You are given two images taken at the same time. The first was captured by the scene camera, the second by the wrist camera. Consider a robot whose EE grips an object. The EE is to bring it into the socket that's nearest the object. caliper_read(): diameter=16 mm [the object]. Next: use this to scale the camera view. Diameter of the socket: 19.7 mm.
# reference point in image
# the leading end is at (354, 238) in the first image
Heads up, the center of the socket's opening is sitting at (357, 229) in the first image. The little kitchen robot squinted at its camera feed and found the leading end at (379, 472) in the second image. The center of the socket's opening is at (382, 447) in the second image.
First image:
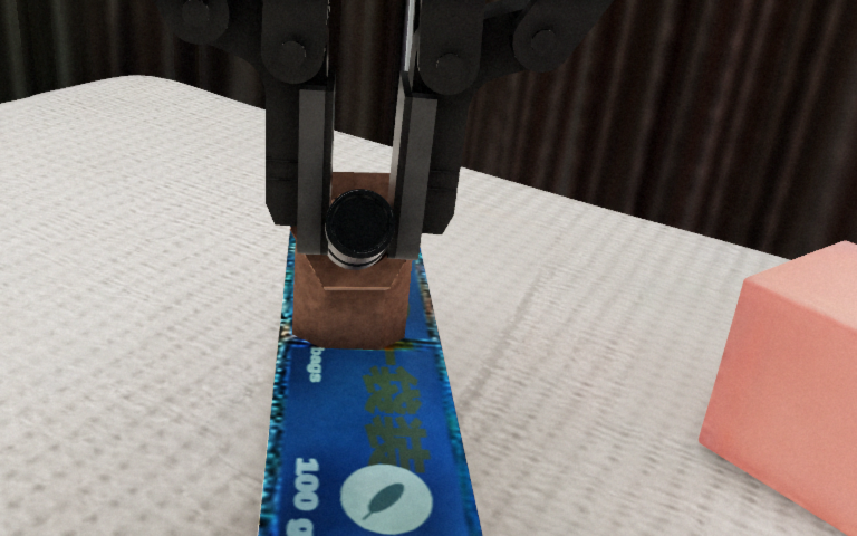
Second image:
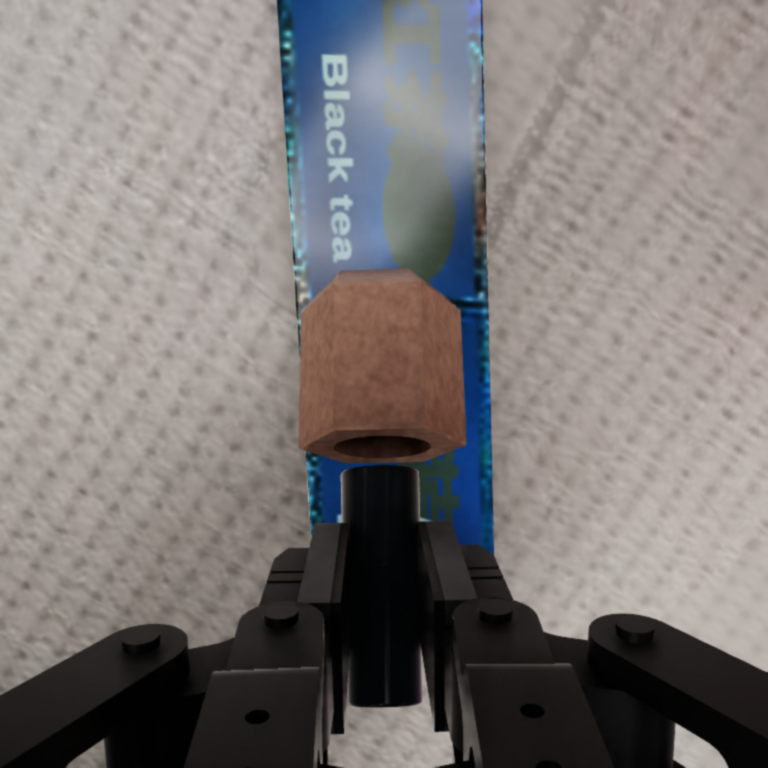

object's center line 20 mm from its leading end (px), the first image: (357, 232)
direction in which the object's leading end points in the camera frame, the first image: [-0.11, 0.03, 0.99]
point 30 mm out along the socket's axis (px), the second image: (384, 600)
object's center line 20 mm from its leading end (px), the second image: (382, 572)
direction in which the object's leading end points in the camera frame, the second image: [-0.02, -0.95, 0.30]
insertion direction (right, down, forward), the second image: [-0.01, -0.95, 0.31]
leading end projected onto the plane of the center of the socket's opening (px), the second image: (379, 450)
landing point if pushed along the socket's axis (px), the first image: (354, 239)

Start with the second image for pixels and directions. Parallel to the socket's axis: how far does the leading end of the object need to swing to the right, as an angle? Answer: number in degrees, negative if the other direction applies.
0.6

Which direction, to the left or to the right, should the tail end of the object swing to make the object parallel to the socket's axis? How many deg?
left, 0.6°

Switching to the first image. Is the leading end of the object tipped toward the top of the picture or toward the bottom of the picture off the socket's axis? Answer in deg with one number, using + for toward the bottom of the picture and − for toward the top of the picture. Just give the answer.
-0.6
